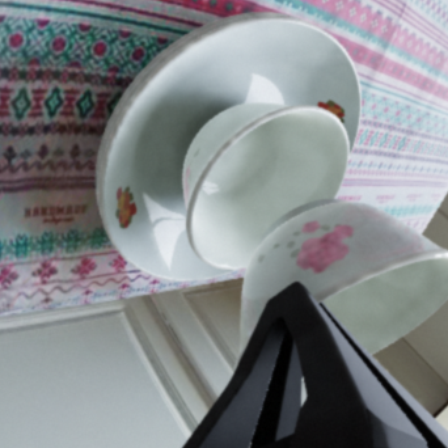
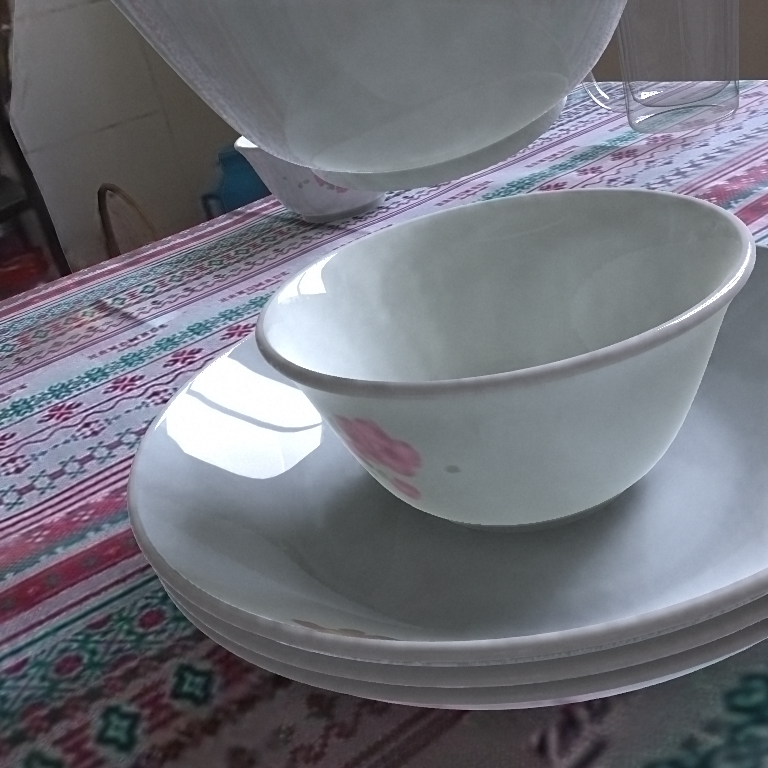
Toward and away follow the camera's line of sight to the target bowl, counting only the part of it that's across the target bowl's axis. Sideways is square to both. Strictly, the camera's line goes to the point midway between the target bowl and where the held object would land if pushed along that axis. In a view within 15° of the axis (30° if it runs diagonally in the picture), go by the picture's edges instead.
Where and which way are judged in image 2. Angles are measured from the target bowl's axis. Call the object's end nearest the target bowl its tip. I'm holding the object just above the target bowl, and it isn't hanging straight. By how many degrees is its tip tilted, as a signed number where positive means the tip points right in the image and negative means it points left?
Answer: 2°
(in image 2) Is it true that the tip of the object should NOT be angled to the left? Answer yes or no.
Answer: no
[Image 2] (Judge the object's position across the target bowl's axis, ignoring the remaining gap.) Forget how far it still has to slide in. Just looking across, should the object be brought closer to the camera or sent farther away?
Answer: farther away
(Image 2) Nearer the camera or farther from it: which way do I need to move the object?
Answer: Farther from it.
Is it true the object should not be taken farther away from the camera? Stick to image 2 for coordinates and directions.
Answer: No
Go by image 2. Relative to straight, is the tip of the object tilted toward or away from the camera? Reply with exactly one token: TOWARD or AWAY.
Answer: AWAY
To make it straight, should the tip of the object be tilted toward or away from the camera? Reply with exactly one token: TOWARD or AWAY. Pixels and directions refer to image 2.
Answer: TOWARD
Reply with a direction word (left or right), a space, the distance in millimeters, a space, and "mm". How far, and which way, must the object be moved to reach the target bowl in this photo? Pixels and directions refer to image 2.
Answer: right 6 mm
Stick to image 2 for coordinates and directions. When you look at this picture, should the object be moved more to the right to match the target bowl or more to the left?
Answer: right
